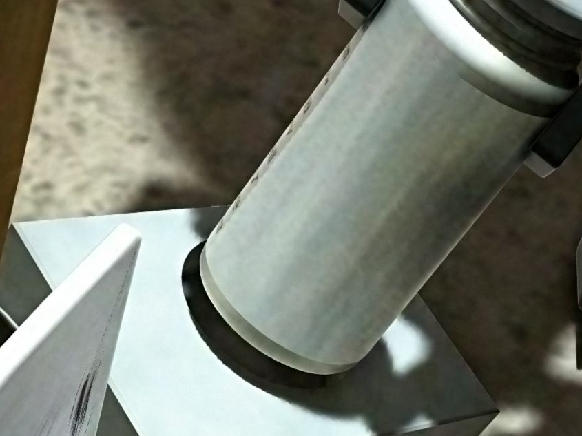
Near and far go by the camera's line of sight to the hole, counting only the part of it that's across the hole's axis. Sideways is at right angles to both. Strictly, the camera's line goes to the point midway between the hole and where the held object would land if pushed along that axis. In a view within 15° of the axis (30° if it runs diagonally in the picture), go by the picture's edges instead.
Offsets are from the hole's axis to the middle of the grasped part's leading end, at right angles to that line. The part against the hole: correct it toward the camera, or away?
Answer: away
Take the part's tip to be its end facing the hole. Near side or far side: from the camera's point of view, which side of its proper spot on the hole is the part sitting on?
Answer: Near side
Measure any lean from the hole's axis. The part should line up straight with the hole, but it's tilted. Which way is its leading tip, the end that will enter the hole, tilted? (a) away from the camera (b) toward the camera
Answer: b
